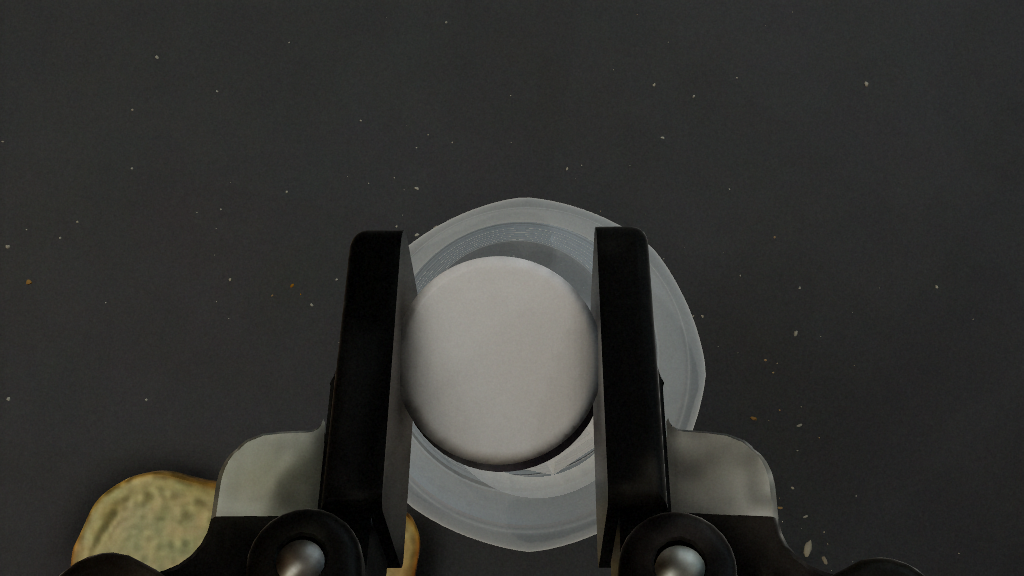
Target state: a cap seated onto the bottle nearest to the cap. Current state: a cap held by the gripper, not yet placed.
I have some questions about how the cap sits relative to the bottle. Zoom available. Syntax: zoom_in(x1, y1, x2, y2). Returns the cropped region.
zoom_in(330, 150, 680, 500)
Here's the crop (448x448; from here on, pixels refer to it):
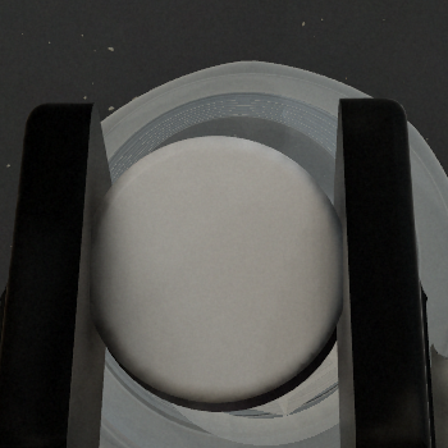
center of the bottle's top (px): [266, 316]
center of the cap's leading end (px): [220, 280]
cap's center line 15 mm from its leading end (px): [215, 267]
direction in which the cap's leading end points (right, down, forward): [0.02, 0.15, 0.99]
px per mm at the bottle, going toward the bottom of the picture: 9.3
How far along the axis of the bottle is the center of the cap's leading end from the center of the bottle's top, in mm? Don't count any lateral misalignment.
Hard to tell from nearly end-on: about 0 to 14 mm. A look from the side would help.
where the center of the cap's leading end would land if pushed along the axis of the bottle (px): [220, 278]
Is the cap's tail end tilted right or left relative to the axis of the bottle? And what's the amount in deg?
left, 2 deg
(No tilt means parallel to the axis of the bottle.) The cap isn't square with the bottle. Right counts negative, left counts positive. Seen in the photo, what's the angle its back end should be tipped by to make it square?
-2°
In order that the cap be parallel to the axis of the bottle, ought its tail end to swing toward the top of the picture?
no
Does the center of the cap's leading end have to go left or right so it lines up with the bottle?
right
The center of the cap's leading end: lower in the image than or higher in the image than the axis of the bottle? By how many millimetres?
higher, 4.1 mm
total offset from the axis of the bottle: 6.4 mm
